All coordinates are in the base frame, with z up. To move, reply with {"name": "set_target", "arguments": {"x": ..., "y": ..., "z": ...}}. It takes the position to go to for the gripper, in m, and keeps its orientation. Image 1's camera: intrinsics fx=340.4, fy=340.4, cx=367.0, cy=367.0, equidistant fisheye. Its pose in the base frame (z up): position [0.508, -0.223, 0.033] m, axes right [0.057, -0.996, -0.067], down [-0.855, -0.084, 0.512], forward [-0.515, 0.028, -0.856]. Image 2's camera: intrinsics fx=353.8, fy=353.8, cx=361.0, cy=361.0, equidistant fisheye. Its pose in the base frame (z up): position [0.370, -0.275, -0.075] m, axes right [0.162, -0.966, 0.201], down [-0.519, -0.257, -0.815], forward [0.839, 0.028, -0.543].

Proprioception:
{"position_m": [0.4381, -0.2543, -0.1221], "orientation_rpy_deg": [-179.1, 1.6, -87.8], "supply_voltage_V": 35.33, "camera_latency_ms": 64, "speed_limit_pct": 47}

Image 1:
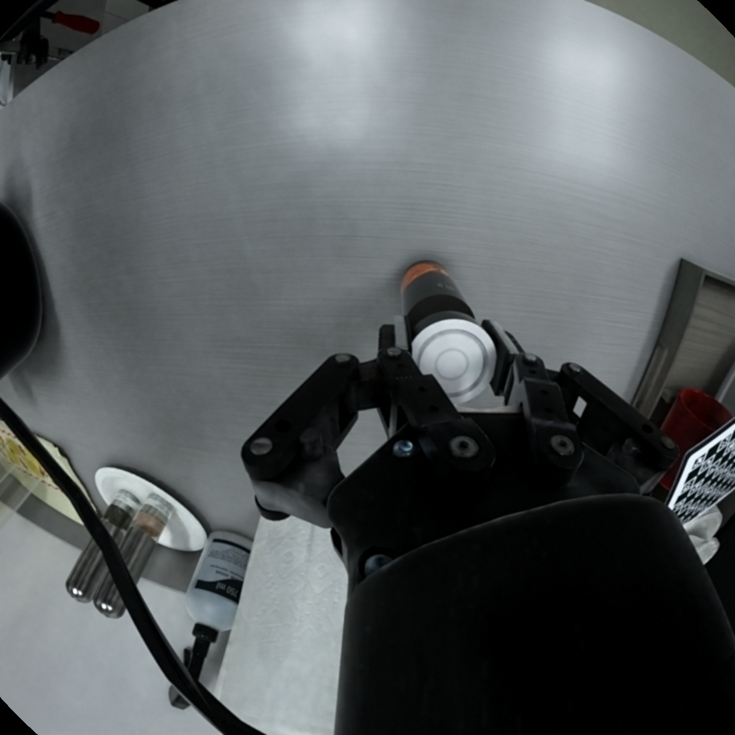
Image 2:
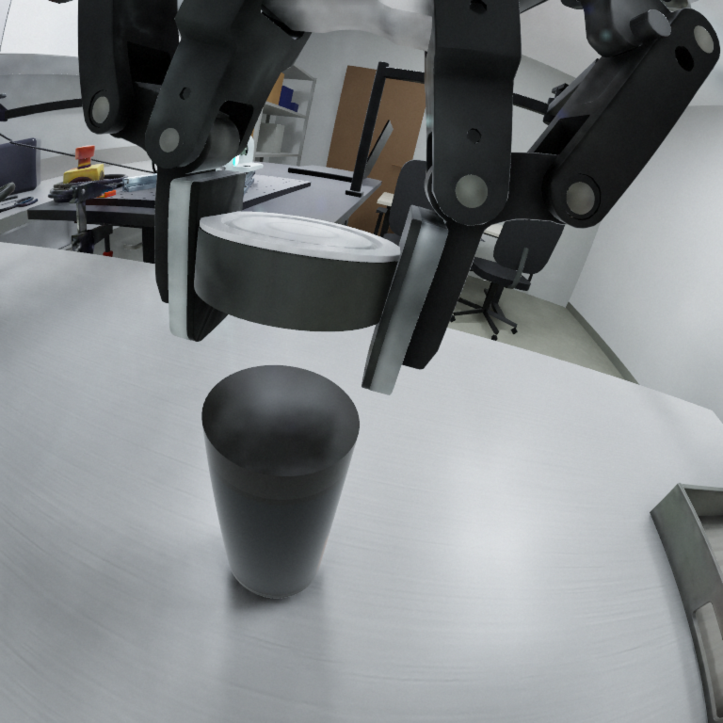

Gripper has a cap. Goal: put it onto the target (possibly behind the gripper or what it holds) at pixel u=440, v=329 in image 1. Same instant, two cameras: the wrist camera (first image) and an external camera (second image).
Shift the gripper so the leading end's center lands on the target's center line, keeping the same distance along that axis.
{"name": "set_target", "arguments": {"x": 0.4358, "y": -0.2554, "z": -0.1221}}
